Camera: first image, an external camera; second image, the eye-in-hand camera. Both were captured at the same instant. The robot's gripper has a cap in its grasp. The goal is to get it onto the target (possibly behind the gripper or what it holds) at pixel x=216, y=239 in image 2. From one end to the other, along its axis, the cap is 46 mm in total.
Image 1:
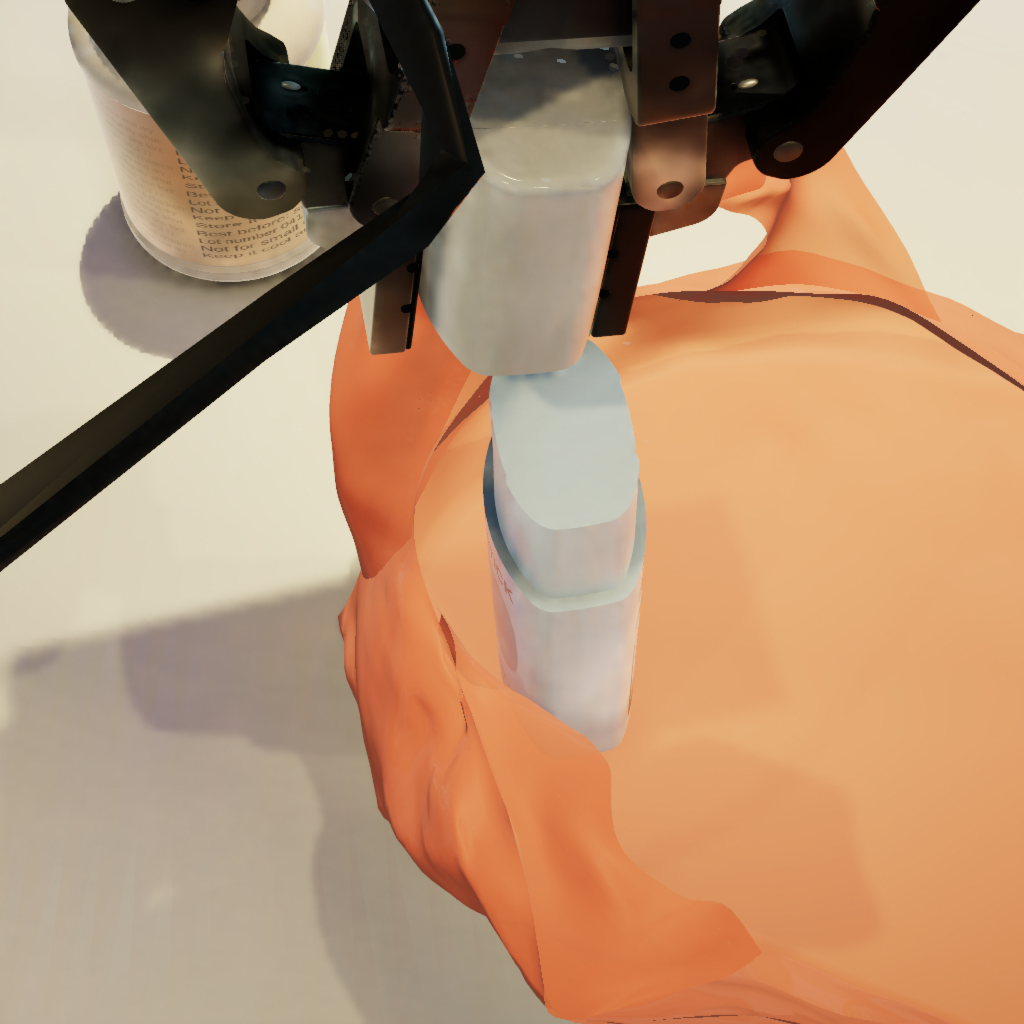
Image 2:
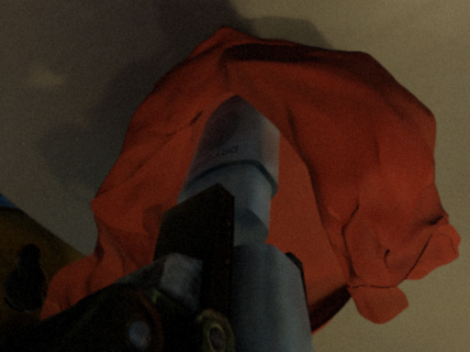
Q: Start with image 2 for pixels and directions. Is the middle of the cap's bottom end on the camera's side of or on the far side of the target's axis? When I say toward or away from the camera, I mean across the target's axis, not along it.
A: camera's side
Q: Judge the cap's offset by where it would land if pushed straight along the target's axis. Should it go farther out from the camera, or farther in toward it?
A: Farther out from the camera, 15.0 mm.
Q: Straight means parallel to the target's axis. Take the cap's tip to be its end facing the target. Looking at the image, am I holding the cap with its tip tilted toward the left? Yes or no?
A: Yes
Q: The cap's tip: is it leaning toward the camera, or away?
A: toward
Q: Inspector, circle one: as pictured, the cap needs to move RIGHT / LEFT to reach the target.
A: Left
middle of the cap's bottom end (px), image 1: (502, 267)
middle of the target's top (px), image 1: (563, 429)
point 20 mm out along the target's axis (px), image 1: (562, 368)
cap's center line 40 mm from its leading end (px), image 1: (526, 97)
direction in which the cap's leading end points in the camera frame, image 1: [-0.10, 0.55, 0.83]
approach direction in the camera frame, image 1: [0.03, 0.48, 0.88]
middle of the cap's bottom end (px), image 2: (220, 287)
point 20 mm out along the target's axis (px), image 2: (207, 282)
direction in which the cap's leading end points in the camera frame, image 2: [-0.02, -0.64, 0.76]
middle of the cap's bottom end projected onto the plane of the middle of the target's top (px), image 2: (233, 212)
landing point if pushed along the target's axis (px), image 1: (508, 372)
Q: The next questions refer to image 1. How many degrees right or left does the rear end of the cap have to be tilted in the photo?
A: 7° left.
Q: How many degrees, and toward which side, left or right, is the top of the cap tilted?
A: 7 degrees, right
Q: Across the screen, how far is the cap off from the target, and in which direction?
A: 9.5 mm to the left
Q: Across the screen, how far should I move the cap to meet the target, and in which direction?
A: 9.5 mm to the right
